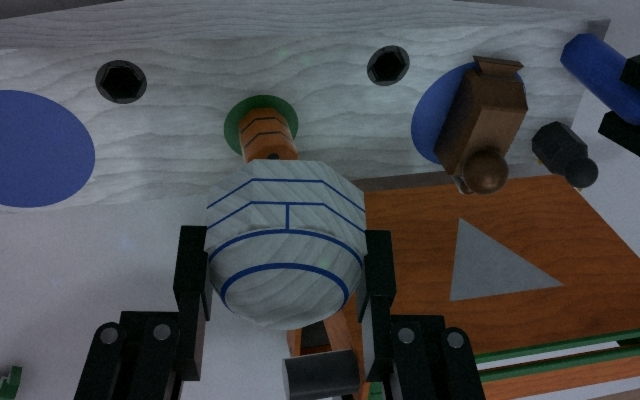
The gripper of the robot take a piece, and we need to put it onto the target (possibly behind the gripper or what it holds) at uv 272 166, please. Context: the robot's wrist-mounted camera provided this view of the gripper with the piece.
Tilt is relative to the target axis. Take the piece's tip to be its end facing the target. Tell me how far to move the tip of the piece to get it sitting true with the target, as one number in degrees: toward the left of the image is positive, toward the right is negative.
13°

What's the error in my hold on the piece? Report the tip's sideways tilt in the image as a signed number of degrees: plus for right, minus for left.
13°

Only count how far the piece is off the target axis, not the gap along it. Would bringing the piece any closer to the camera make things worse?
Yes

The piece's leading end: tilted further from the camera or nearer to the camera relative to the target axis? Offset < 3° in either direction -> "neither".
Nearer

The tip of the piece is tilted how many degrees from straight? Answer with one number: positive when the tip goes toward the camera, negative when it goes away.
+10°

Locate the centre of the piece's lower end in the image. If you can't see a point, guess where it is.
[286, 208]

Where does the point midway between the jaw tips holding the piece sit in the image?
[285, 246]

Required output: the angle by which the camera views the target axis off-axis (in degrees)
38

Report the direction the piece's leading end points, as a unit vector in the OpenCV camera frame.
[-0.02, -0.79, 0.61]

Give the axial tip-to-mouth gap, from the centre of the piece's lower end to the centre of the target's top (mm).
25

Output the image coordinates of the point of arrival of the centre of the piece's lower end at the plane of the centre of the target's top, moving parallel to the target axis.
[270, 153]

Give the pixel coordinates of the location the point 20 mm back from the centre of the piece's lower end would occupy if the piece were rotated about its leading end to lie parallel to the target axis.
[301, 263]
